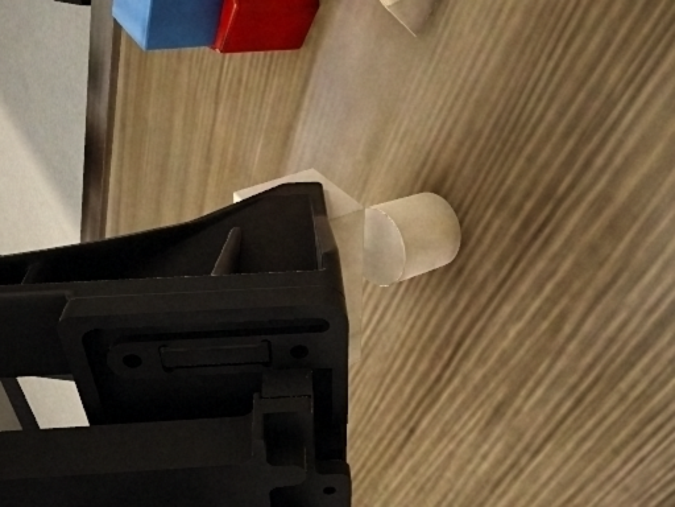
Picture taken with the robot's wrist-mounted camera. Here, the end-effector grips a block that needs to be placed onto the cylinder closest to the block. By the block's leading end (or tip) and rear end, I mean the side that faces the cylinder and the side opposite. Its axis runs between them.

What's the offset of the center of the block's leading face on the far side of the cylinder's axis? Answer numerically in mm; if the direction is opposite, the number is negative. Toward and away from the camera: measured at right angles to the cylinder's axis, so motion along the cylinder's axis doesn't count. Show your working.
Leading end at (337, 267), cylinder at (374, 247)
Gap along the axis ≈ 20.1 mm
Pushed straight on, it lands at (381, 253)
Its miss has a component of 4.4 px nearer to the camera
Scale that way ≈ 1.88 px/mm
Offset = 4.4 / 1.88 = 2.3 mm
Final answer: -2.3
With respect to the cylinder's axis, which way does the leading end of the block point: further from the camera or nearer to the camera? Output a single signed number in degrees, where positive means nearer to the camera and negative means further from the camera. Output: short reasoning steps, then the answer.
If it were straight, the block would be seen about 52° from end-on
It's seen about 64° from end-on
Its rear end leans 64 - 52 = 12° further from the camera, so its leading end points nearer to the camera
Final answer: 12
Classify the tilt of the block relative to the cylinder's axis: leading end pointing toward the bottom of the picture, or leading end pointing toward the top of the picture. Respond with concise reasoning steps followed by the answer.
Leading end at (337, 267)
10 mm back along its center line: (312, 277)
If it were straight, that would be at (314, 275)
The difference has a component of 1.5 px toward the bottom of the picture
At about 3.1 px/mm, that's 1.5 / 3.1 = 0.5 mm
Its rear end leans asin(0.5 / 10) = 3° that way, so its leading end points toward the top of the picture
Final answer: up
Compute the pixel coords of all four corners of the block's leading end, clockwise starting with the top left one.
(313, 167), (365, 207), (361, 360), (316, 313)
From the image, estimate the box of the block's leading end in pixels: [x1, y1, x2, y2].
[313, 167, 365, 360]
